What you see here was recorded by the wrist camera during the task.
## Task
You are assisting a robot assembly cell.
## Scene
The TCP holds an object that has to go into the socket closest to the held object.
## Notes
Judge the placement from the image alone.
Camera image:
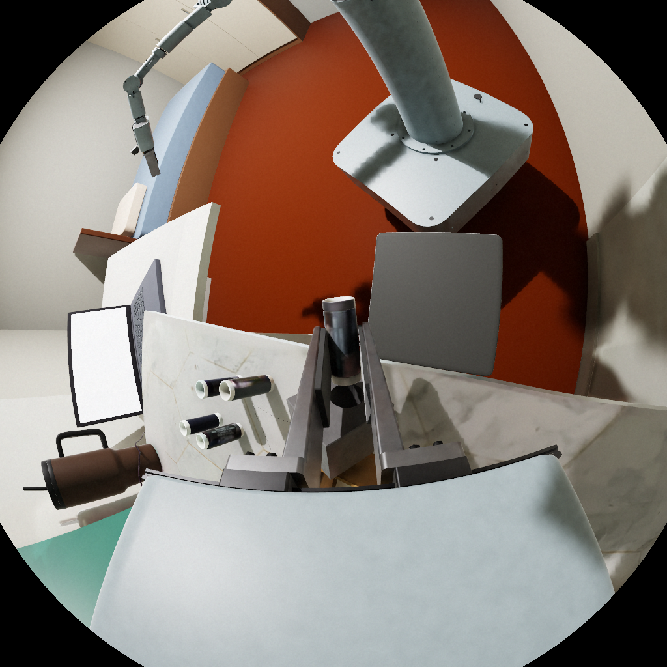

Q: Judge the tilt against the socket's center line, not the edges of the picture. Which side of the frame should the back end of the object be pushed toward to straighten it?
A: Right

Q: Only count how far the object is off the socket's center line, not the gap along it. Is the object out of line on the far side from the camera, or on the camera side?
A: On the far side from the camera, 2.7 mm.

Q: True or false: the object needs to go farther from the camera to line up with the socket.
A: False

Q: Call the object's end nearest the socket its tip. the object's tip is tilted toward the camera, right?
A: yes

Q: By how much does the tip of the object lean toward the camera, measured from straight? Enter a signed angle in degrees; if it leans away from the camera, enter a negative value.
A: 16°

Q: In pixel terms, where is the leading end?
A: (346, 379)

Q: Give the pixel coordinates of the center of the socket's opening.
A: (346, 395)

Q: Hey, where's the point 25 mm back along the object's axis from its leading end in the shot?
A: (342, 342)

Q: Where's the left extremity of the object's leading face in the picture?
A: (331, 380)

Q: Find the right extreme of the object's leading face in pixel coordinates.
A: (361, 377)

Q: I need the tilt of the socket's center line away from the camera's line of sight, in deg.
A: 45

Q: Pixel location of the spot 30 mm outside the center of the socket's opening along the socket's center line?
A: (345, 359)

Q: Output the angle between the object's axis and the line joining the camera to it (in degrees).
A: 64

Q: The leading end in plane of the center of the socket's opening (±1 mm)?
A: no

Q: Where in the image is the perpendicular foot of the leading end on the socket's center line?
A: (346, 381)

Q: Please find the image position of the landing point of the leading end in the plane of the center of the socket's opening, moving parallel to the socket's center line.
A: (346, 392)
